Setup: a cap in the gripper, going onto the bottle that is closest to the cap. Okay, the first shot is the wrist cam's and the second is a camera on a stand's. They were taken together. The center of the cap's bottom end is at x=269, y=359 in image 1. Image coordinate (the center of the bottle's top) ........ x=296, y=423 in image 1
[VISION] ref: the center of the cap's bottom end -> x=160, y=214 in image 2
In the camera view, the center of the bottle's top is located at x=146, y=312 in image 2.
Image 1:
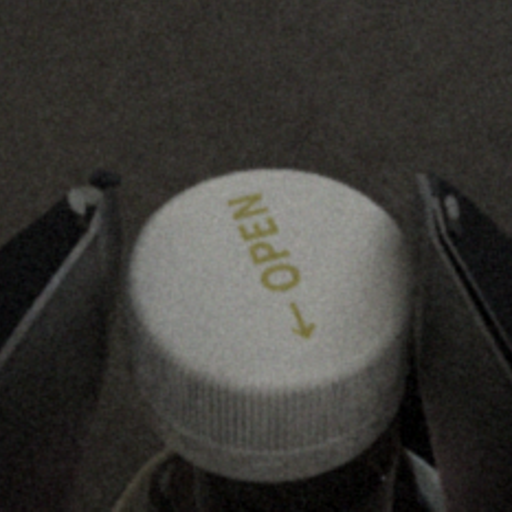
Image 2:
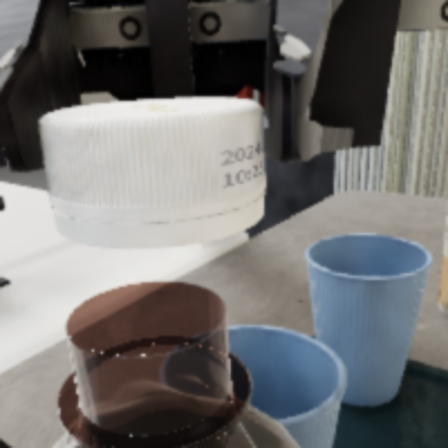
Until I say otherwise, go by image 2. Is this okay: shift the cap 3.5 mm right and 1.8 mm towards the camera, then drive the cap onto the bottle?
Not yet. That move goes the wrong way. Shift the cap 3.5 mm left and 1.8 mm towards the camera. Then guide it straight on.
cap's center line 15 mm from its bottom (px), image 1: x=270, y=265
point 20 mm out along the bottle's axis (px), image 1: x=301, y=311
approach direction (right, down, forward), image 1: [-0.03, 0.80, 0.60]
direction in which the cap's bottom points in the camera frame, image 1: [-0.02, 0.80, 0.60]
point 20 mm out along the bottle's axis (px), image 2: x=132, y=183
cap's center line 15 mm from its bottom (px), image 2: x=151, y=107
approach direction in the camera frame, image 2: [0.06, 0.92, 0.38]
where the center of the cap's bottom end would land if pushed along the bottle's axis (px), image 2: x=168, y=305
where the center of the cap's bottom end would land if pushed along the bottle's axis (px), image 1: x=268, y=439
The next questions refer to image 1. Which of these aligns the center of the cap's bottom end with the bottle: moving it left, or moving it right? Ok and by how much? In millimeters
right, 3.2 mm
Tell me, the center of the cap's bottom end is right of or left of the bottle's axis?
left
